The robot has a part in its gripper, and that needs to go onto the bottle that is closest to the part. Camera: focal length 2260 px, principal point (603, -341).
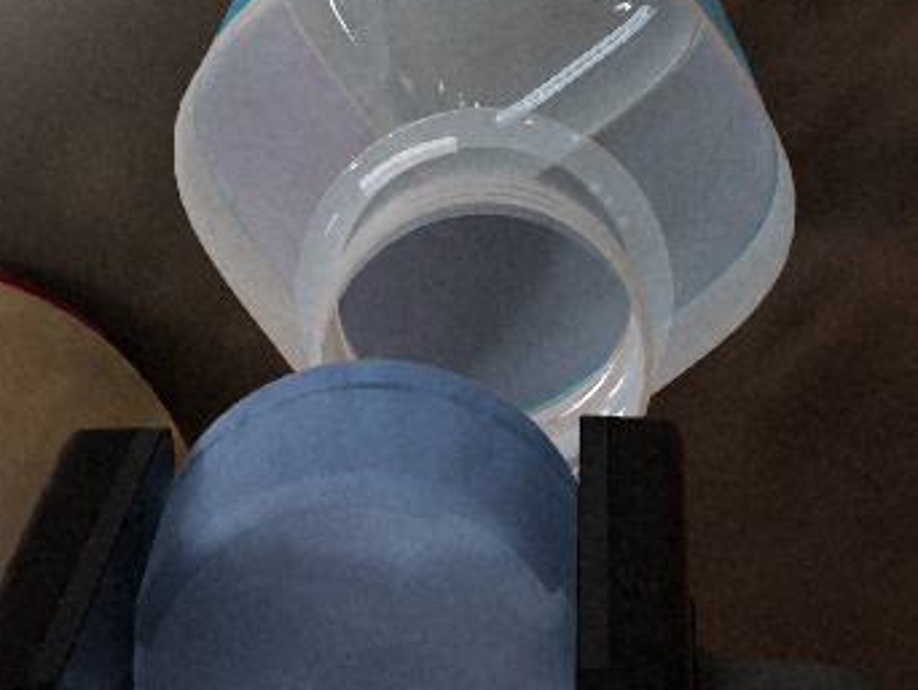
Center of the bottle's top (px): (482, 369)
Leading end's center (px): (376, 557)
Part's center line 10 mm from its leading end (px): (364, 644)
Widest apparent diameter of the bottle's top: 345 px
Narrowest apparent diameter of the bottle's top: 330 px
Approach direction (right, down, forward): [-0.04, -0.07, 1.00]
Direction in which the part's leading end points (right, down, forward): [-0.02, -0.19, 0.98]
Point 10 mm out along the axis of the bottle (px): (481, 421)
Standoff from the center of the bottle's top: 17.4 mm
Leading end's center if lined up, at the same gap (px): (480, 464)
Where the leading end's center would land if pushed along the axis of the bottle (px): (388, 453)
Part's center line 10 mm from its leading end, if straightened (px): (368, 629)
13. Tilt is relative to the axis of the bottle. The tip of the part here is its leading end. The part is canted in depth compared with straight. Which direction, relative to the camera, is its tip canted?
Toward the camera
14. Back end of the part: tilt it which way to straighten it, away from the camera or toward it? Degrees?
Toward the camera, 6°
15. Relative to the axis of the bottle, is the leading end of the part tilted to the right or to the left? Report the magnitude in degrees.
Right, 1°
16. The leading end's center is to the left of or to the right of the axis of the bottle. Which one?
Left
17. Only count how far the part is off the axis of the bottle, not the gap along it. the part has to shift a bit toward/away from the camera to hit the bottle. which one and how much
toward, 7.2 mm
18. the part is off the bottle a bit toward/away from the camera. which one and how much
away, 7.2 mm
